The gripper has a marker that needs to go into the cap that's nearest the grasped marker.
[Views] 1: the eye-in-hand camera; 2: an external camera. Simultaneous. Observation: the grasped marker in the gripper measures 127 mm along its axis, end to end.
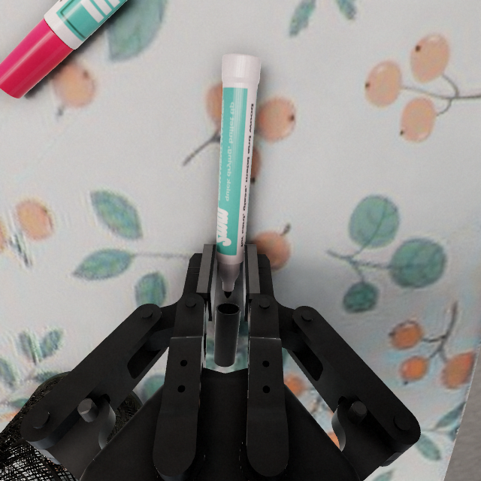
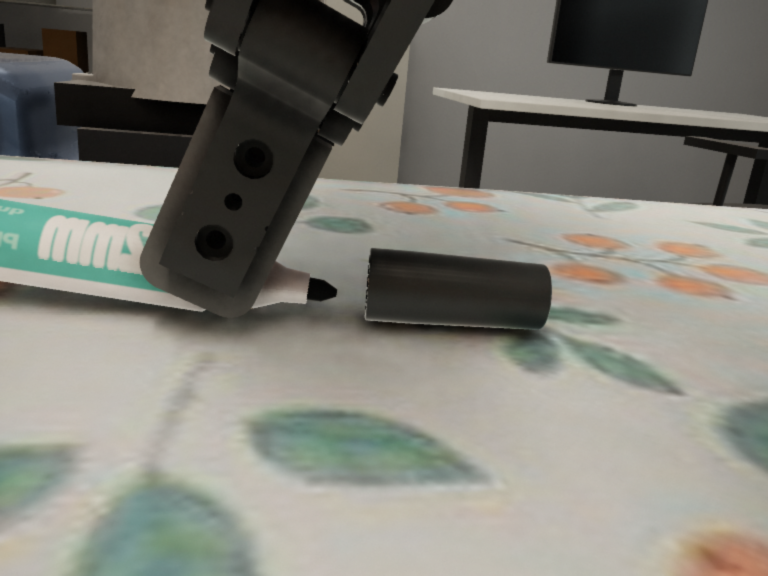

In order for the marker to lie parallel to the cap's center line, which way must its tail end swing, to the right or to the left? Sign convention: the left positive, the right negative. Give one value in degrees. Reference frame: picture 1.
-1
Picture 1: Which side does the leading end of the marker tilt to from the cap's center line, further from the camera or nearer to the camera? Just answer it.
Further
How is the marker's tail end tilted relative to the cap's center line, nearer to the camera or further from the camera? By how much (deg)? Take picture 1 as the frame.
Nearer, 5 deg
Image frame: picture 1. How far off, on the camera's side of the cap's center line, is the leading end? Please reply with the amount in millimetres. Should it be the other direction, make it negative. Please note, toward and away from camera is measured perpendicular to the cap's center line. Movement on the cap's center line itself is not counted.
-2.2
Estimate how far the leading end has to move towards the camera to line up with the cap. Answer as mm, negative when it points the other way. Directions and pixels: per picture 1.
2.2
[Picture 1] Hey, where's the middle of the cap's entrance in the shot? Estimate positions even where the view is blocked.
[228, 308]
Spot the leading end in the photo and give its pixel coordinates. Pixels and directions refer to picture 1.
[227, 297]
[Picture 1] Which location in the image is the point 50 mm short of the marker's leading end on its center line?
[232, 219]
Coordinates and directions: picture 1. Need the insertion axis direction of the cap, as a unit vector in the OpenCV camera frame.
[-0.08, 0.95, 0.29]
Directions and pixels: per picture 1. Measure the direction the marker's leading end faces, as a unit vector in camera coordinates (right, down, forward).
[-0.07, 0.92, 0.38]
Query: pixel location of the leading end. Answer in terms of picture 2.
[336, 293]
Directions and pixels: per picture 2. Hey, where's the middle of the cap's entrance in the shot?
[367, 283]
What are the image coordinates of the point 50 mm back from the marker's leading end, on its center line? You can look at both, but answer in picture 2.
[92, 254]
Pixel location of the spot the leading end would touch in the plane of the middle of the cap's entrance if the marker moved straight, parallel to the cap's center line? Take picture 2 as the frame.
[366, 295]
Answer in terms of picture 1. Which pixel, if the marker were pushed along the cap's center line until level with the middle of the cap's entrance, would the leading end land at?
[226, 306]
